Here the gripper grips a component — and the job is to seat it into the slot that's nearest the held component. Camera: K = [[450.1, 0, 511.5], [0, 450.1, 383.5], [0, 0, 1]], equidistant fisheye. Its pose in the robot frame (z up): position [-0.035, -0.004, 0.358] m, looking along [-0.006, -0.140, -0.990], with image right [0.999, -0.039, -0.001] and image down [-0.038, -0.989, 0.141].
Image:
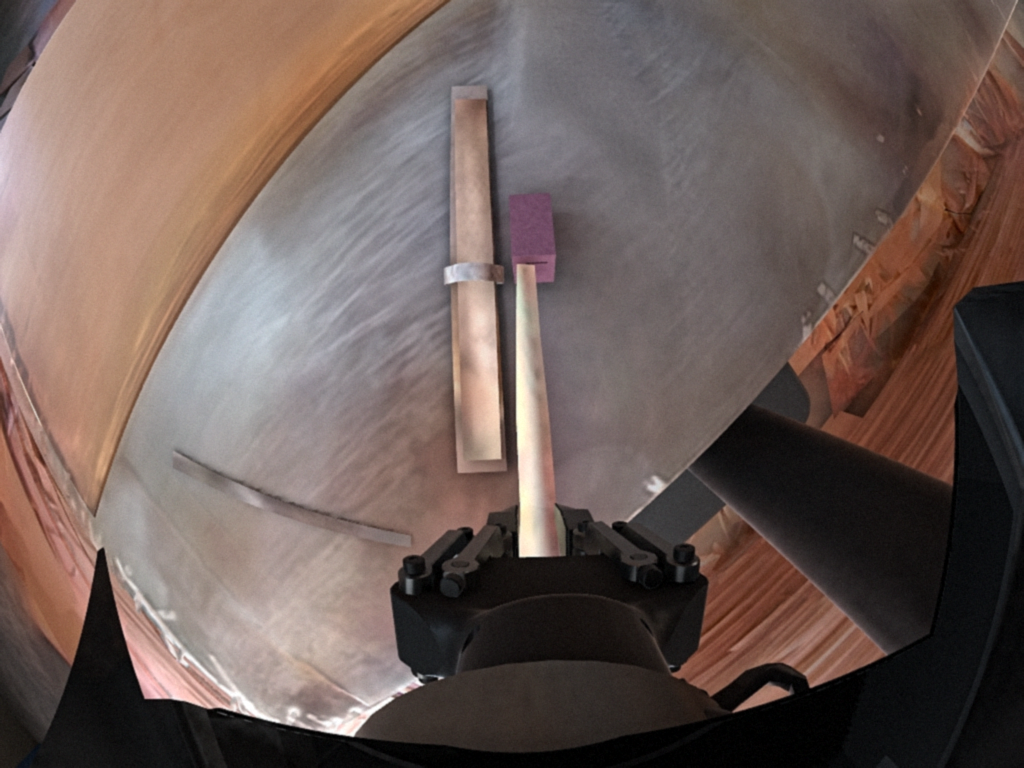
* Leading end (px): (525, 264)
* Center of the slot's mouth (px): (536, 262)
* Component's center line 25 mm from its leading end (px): (527, 295)
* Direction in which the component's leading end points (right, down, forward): [-0.02, -0.92, 0.39]
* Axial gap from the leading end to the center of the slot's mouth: 1.1 mm
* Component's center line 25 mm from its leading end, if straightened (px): (527, 298)
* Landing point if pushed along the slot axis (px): (525, 263)
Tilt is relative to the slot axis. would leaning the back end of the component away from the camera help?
yes
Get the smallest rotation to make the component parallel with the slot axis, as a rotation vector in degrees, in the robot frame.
[9, 0, 0]
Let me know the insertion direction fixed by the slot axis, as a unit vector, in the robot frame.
[0.00, 0.93, -0.37]
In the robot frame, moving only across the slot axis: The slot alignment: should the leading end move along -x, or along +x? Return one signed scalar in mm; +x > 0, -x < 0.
+7.3
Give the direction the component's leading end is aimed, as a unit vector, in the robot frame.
[0.01, 0.86, -0.51]
